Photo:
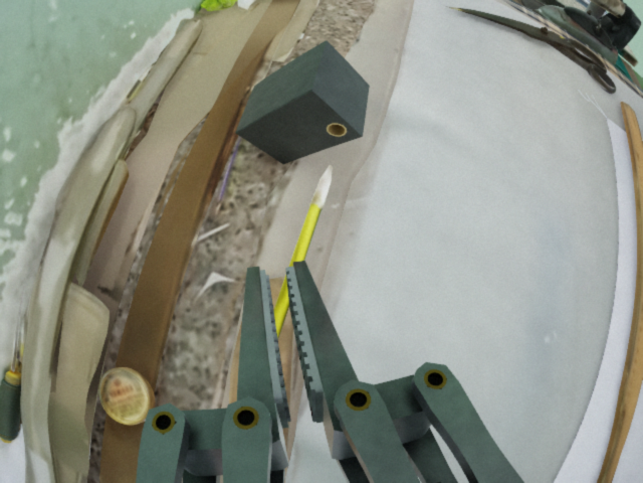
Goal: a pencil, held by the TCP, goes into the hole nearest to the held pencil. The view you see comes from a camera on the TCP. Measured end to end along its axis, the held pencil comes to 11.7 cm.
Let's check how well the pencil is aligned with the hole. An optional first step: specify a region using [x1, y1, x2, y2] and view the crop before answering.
[250, 80, 400, 230]
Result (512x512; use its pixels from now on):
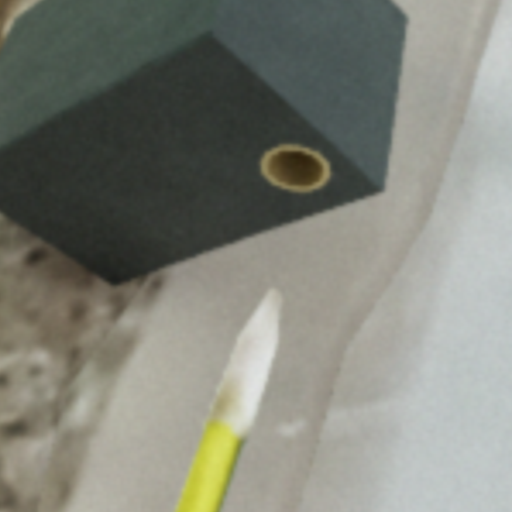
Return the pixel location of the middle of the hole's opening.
[295, 168]
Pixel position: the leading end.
[275, 293]
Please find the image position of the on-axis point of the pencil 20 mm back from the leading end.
[233, 411]
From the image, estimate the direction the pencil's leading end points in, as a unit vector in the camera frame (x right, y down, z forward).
[0.30, -0.90, 0.31]
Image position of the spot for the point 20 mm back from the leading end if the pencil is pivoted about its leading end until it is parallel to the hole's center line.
[251, 416]
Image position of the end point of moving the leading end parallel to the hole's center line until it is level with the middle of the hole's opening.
[302, 151]
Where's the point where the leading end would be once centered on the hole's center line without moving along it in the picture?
[267, 308]
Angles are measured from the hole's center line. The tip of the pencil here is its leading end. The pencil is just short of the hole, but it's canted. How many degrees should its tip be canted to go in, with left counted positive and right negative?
+7°
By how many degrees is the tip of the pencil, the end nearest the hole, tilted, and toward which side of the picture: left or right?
7° to the right
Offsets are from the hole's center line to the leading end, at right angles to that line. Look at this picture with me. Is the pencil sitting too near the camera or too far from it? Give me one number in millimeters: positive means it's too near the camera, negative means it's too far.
+4.8 mm
